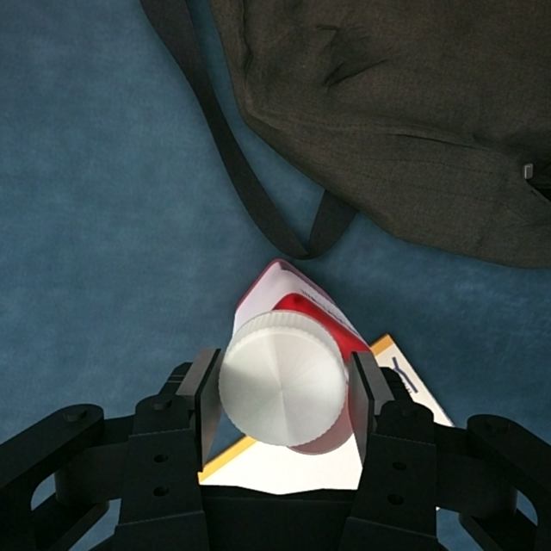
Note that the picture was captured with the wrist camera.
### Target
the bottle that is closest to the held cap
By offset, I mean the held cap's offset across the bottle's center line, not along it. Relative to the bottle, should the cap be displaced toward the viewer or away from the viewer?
Away from the viewer
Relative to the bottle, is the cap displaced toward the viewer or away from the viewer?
Toward the viewer
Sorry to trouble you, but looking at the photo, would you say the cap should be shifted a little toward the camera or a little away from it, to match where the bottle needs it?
away
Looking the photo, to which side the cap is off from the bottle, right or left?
Left
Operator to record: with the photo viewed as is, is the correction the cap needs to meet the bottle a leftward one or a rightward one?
Rightward
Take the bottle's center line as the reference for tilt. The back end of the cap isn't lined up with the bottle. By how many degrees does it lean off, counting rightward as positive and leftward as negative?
-6°
